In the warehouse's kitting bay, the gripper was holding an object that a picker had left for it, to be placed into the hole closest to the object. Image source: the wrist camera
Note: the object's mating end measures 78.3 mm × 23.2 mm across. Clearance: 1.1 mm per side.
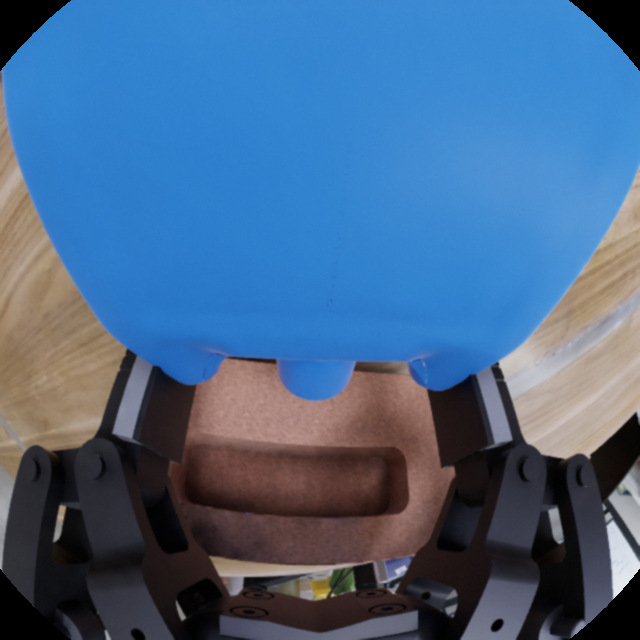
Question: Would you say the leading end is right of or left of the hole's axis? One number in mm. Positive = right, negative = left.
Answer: 2
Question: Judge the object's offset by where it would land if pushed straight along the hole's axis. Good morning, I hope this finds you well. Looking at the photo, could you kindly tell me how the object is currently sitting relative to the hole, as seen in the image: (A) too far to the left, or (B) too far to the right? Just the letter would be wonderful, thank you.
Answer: B
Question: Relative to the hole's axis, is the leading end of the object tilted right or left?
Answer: right
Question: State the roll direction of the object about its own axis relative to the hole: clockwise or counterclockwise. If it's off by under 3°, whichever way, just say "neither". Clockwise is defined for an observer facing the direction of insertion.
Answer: neither
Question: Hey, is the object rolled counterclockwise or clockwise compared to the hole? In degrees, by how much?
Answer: 1° counterclockwise
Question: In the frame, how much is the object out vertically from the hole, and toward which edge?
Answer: 26 mm, toward the top edge
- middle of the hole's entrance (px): (292, 480)
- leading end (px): (314, 368)
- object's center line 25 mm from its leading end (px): (322, 302)
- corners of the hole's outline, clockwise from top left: (179, 428), (404, 446), (410, 512), (167, 499)
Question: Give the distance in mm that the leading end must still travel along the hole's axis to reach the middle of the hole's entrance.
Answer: Can't tell exactly from nearly end-on: probably 23 to 34 mm. A side view would help.
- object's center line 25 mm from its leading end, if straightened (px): (333, 304)
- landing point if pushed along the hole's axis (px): (302, 410)
